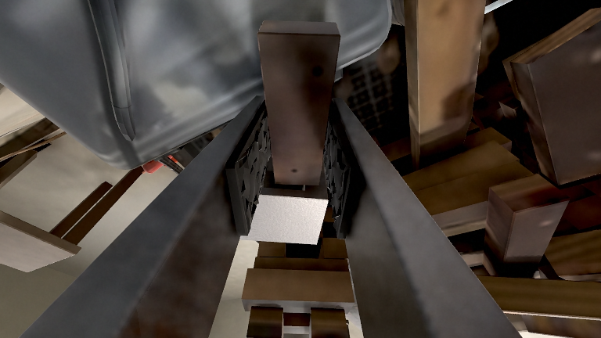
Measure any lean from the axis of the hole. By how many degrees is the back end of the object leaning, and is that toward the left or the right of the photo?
4°, toward the left.
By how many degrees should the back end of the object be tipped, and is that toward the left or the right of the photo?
4°, toward the right.
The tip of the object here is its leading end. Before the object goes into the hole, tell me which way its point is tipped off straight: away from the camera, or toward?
Away
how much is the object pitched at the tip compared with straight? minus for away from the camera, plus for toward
-9°
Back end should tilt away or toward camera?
away
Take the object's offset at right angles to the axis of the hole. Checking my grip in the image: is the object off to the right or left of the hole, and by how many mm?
Right, 7 mm
